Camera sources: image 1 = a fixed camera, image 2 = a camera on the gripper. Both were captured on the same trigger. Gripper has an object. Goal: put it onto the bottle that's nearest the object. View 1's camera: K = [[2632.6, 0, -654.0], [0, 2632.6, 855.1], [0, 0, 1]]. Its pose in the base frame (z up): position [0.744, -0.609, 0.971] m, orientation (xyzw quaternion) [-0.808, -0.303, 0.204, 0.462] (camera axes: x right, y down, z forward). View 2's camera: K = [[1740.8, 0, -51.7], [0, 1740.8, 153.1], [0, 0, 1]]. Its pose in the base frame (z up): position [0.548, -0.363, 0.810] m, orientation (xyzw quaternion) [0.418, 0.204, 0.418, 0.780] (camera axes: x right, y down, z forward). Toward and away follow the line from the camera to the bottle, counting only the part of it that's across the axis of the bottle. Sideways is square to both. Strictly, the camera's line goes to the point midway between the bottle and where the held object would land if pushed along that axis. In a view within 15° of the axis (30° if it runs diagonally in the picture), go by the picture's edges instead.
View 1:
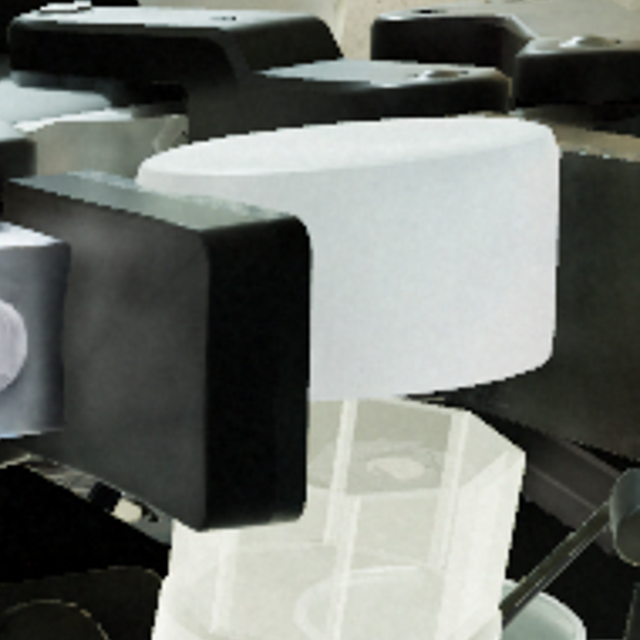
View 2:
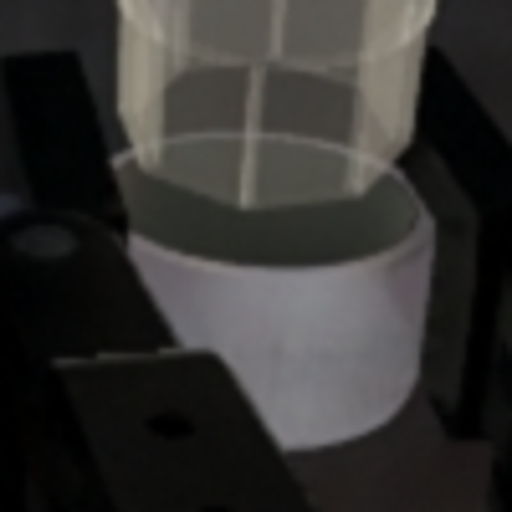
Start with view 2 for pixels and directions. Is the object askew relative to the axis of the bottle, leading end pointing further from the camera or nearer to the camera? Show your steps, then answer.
Leading end at [258, 197]
10 mm back along its center line: [251, 298]
If it were straight, that would be at [251, 286]
The difference has a component of 13.4 px nearer to the camera
At about 6.95 px/mm, that's 13.4 / 6.95 = 1.9 mm
Its back end leans asin(1.9 / 10) = 11° that way, so its leading end points further from the camera
So: further
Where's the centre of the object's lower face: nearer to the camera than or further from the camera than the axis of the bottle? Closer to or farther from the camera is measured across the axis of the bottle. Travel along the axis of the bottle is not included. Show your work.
View 2: leading end at [258, 197], bottle at [261, 126]
View 1: leading end at [339, 363], bottle at [352, 442]
Let g be the gap along the axis, d the offset away from view 2's camera, and s the offset to the right in view 2
s ≈ 0.3 mm
In view 2 it looks 6.2 mm out along the axis: 0.83 g - 0.55 d = 6.2
In view 1 it looks -1.8 mm across the axis (right is positive): 0.7 d + 0.71 s = -1.8
Solving: g = 5.6 mm, d = -2.9 mm
So: nearer
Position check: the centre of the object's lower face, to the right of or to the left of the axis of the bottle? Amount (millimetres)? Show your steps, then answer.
Leading end at [258, 197], bottle at [261, 126]
Gap along the axis ≈ 5.6 mm
Pushed straight on, it lands at [263, 145]
Its miss has a component of 3.4 px to the right
Scale that way ≈ 11.76 px/mm
Offset = 3.4 / 11.76 = 0.3 mm
So: right, 0.3 mm
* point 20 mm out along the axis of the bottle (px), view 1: [389, 189]
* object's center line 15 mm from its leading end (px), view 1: [340, 167]
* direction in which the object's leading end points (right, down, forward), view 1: [0.12, 0.94, 0.32]
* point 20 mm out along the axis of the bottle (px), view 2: [246, 304]
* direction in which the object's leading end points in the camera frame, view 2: [0.00, -0.92, -0.40]
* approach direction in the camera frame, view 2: [-0.03, -0.82, -0.57]
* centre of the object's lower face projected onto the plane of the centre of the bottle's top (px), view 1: [330, 431]
